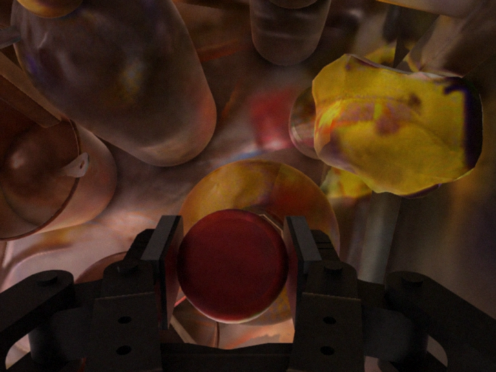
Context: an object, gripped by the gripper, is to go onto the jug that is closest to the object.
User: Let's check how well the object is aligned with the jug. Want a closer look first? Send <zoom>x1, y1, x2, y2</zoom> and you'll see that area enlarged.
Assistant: <zoom>140, 150, 330, 340</zoom>
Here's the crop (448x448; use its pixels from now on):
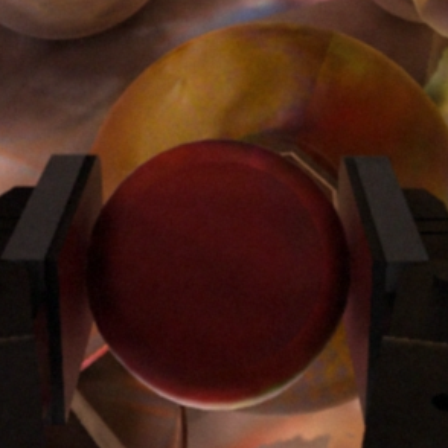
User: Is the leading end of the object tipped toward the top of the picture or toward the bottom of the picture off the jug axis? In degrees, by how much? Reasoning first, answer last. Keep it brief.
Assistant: Leading end at (219, 287)
20 mm back along its center line: (219, 265)
If it were straight, that would be at (210, 302)
The difference has a component of 36.4 px toward the top of the picture
At about 7.61 px/mm, that's 36.4 / 7.61 = 4.8 mm
Its tail end leans asin(4.8 / 20) = 14° that way, so its leading end points toward the bottom of the picture
Final answer: 14° down
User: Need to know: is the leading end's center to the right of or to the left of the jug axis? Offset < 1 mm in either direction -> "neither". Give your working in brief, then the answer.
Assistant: Leading end at (219, 287), jug at (267, 225)
Gap along the axis ≈ 25.6 mm
Pushed straight on, it lands at (228, 273)
Its miss has a component of 38.9 px to the left
Scale that way ≈ 5.68 px/mm
Offset = 38.9 / 5.68 = 6.8 mm
Final answer: Left
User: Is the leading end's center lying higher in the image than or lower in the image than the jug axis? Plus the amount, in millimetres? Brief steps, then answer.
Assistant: Leading end at (219, 287), jug at (267, 225)
Gap along the axis ≈ 25.6 mm
Pushed straight on, it lands at (228, 273)
Its miss has a component of 47.6 px toward the bottom of the picture
Scale that way ≈ 5.74 px/mm
Offset = 47.6 / 5.74 = 8.3 mm
Final answer: 8.3 mm lower
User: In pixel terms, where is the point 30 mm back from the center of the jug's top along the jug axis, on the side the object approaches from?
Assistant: (264, 233)
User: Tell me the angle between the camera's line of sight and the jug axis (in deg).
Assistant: 2
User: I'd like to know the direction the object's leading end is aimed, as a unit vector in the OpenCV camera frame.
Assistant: [-0.03, 0.33, 0.94]
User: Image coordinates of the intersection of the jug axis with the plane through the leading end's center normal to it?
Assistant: (264, 232)
